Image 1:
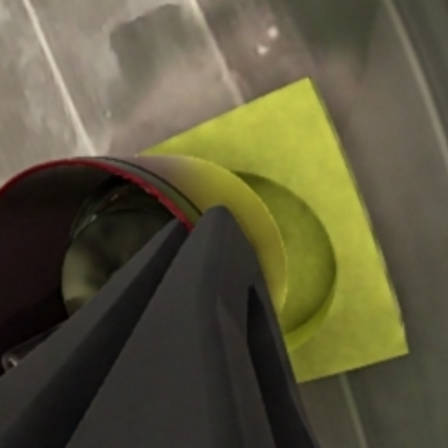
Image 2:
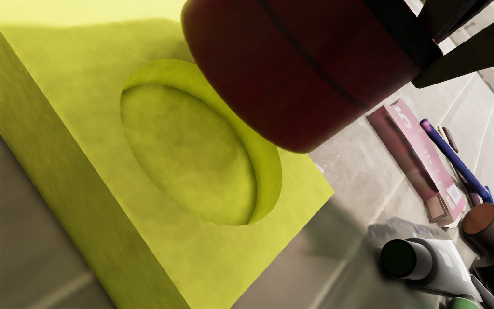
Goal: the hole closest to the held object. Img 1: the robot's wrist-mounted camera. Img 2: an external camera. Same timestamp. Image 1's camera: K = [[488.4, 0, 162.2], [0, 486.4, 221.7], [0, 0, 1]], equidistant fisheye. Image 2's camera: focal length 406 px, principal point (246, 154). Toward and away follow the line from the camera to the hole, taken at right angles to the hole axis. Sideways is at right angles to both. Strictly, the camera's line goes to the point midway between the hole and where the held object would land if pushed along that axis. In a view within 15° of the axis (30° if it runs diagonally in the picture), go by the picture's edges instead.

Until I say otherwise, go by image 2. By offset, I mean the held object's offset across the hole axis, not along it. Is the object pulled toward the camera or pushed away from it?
pushed
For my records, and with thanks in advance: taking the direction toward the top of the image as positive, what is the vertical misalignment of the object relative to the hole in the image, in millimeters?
+4.8 mm
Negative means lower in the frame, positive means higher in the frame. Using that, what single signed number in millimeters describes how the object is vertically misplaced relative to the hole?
+4.8 mm
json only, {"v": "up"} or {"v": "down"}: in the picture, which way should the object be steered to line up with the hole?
{"v": "down"}
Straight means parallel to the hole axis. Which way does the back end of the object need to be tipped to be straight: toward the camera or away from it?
The back end needs to be tipped toward the camera.
